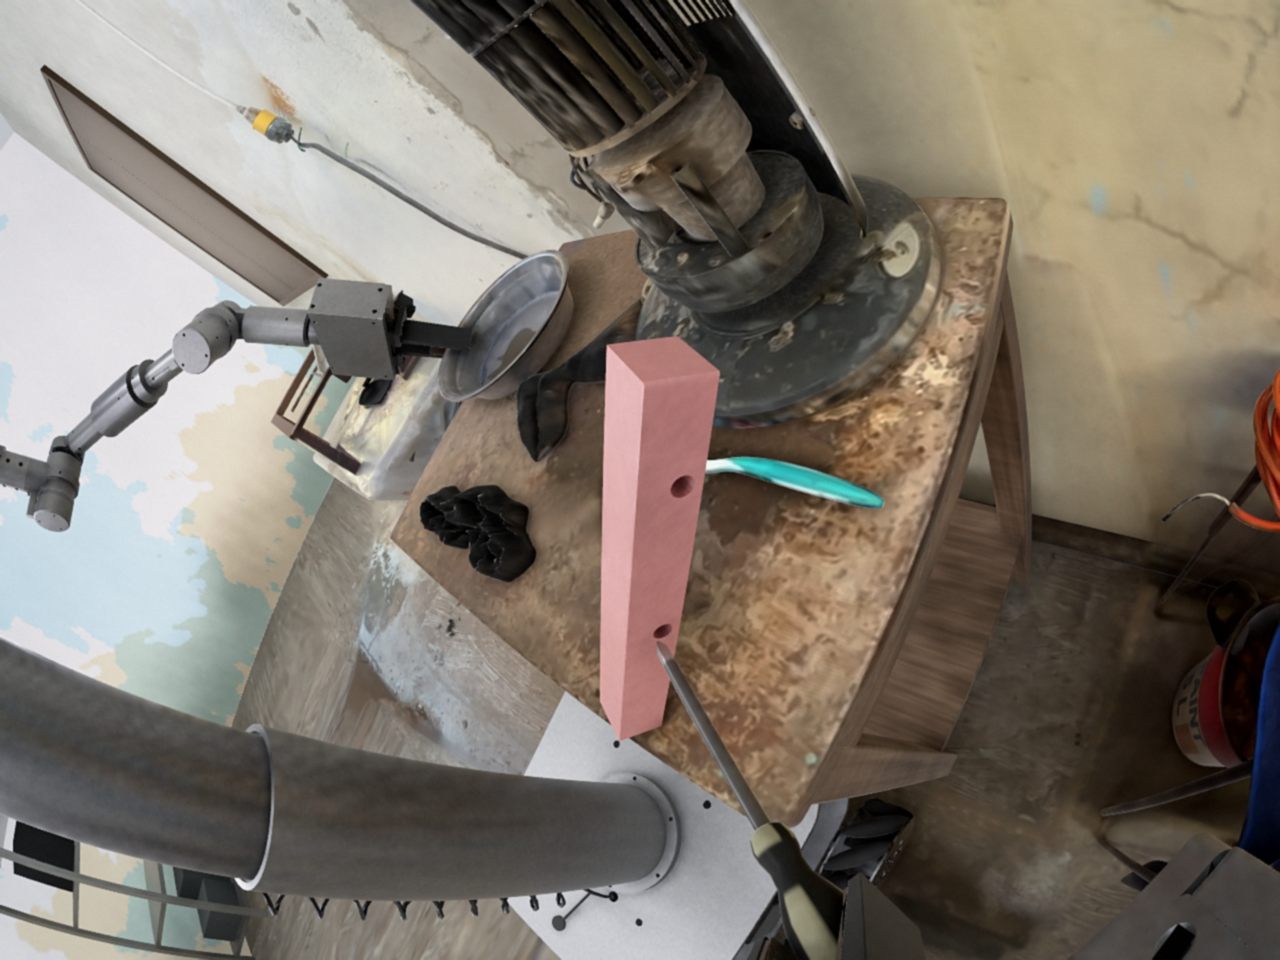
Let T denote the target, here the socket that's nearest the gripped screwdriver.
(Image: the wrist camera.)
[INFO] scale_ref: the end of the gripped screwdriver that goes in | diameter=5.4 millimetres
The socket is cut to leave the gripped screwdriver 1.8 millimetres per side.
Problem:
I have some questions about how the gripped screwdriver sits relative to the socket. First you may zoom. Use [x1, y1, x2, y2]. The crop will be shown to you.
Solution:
[620, 590, 740, 710]
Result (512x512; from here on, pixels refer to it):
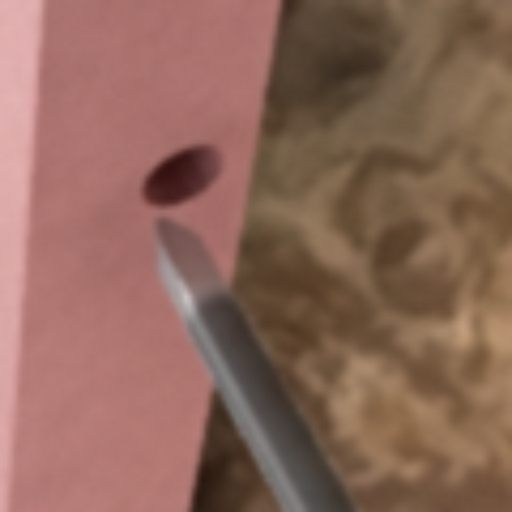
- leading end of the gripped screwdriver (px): (159,220)
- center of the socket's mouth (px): (183,176)
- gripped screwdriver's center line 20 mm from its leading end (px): (238,363)
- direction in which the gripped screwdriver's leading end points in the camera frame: [-0.32, -0.42, 0.85]
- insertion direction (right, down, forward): [-0.41, -0.57, 0.71]
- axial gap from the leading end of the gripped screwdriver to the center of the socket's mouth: 6.2 mm
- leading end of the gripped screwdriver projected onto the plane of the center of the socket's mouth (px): (132,172)
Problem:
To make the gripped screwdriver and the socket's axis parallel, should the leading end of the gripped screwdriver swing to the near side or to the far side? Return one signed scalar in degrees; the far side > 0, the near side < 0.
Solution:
-12.7
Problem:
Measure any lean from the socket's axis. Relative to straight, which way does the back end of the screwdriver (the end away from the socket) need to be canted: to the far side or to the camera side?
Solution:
Far side
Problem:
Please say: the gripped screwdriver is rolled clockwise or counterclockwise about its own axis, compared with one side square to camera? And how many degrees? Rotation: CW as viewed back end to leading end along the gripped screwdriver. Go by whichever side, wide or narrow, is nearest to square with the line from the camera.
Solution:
Unclear from this view: somewhere between 52.0° clockwise and 17.0° clockwise. A closer look or another angle would help.
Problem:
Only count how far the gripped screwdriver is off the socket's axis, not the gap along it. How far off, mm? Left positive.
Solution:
4.1 mm
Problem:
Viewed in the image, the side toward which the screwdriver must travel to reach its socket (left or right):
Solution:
Right
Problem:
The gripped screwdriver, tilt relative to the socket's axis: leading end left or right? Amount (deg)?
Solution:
right, 0.9°
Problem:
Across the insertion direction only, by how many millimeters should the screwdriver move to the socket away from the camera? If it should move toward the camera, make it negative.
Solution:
+5.4 mm
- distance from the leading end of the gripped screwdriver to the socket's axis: 6.7 mm
